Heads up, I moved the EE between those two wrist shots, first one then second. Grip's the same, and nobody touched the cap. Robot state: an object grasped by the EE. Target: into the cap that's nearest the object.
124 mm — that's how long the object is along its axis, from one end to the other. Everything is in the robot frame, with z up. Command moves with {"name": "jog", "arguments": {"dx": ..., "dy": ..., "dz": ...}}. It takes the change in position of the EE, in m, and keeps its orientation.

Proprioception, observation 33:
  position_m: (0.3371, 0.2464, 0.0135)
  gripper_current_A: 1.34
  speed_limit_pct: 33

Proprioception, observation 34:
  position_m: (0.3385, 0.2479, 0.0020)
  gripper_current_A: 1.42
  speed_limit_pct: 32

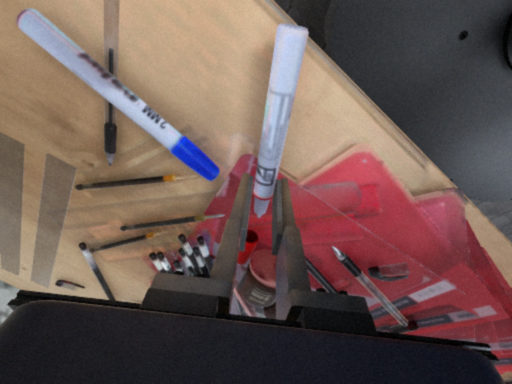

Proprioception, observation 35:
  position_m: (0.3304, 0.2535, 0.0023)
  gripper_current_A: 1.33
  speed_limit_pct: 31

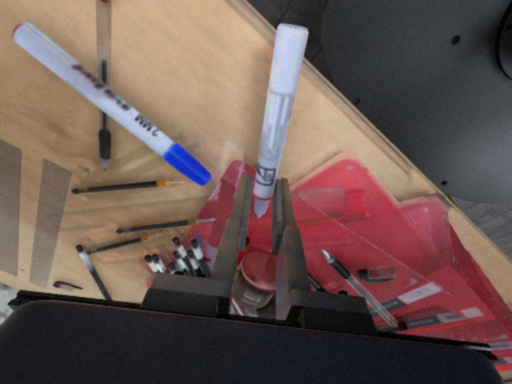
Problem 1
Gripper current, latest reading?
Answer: 1.33 A

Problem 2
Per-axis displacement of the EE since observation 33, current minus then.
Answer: (-0.0067, 0.0071, -0.0112)

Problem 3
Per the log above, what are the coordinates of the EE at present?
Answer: (0.3304, 0.2535, 0.0023)
